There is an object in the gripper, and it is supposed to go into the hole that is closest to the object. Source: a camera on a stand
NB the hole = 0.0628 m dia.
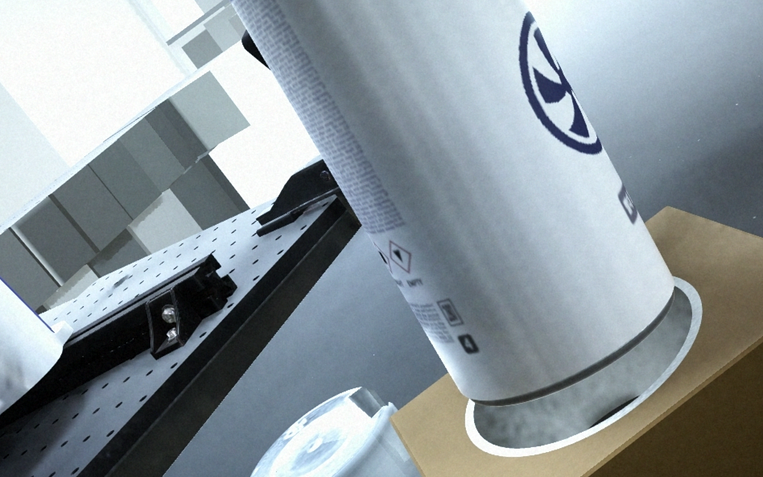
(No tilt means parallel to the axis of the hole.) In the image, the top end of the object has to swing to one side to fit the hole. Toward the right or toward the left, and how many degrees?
Toward the left, 5°
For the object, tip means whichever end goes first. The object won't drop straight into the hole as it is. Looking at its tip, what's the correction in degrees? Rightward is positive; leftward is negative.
+5°
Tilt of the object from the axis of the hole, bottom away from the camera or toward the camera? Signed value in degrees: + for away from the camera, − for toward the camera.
-7
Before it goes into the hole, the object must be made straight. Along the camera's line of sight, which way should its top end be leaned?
Toward the camera
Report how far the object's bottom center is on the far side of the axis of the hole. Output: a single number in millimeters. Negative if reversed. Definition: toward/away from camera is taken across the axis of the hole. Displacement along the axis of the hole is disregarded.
1
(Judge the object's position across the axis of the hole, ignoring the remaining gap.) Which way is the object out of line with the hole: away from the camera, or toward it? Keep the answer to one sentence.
It is out of line away from the camera.
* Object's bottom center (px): [568, 340]
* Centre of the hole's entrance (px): [577, 359]
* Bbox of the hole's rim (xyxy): [473, 280, 692, 448]
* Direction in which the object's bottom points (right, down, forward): [0.50, 0.85, 0.17]
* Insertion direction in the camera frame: [0.57, 0.77, 0.28]
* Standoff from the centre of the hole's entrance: 6 mm
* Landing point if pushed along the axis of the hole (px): [579, 356]
